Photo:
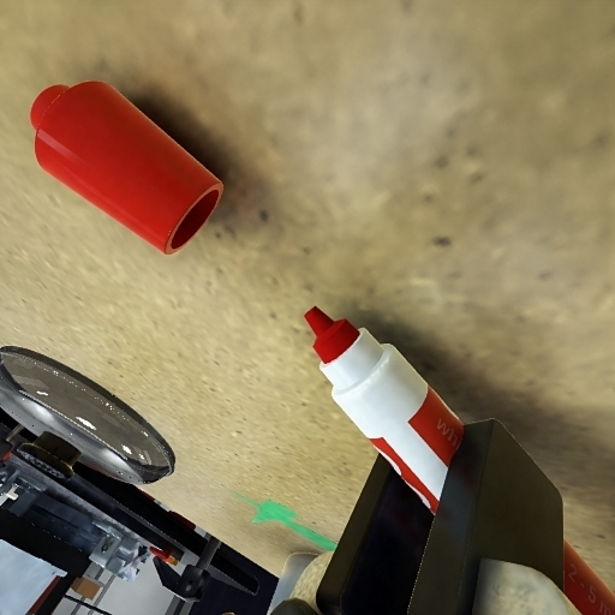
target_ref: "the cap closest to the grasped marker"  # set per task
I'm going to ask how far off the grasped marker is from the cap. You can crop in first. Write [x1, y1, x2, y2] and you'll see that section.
[110, 140, 470, 500]
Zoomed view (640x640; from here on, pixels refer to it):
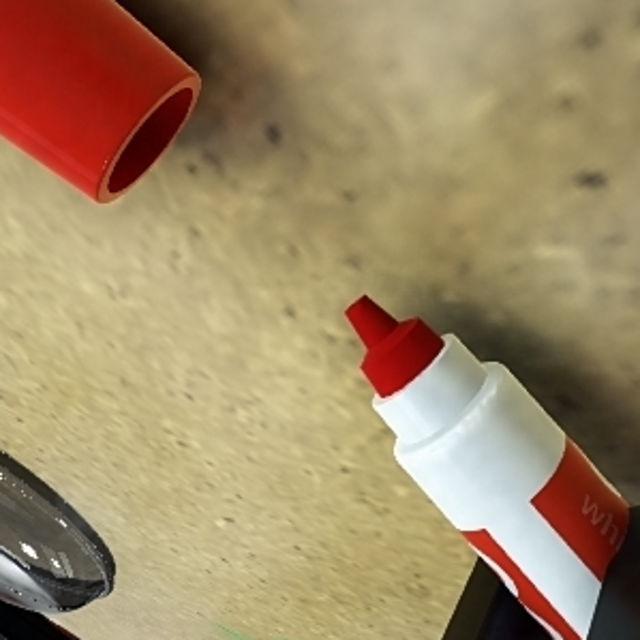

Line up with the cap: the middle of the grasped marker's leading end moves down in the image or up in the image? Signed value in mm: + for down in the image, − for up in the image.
-0.4

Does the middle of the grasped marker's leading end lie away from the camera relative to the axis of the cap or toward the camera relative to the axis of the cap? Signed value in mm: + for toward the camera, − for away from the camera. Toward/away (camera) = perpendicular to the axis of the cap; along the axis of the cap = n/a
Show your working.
Leading end at [354, 303], cap at [151, 141]
Gap along the axis ≈ 27.2 mm
Pushed straight in, it lands at [155, 148]
Its miss has a component of 7.0 px away from the camera
Scale that way ≈ 2.34 px/mm
Offset = 7.0 / 2.34 = 3.0 mm
Answer: -3.0

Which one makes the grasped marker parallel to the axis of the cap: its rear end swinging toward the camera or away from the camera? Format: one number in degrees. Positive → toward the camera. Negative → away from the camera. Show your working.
If it were straight, the grasped marker would be seen about 100° from end-on
It's seen about 93° from end-on
Its rear end leans 100 - 93 = 7° toward the camera, so its leading end points away from the camera
Answer: -7

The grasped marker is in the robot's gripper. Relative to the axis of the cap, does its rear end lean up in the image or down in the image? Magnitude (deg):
11° down

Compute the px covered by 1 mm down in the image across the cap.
9.9

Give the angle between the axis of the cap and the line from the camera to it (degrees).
77

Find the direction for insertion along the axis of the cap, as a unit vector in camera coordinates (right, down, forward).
[-0.78, -0.61, -0.17]

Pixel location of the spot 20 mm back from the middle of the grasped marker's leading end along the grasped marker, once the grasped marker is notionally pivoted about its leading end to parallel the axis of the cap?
[485, 404]

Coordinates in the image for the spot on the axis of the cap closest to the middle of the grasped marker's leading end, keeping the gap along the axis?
[360, 303]
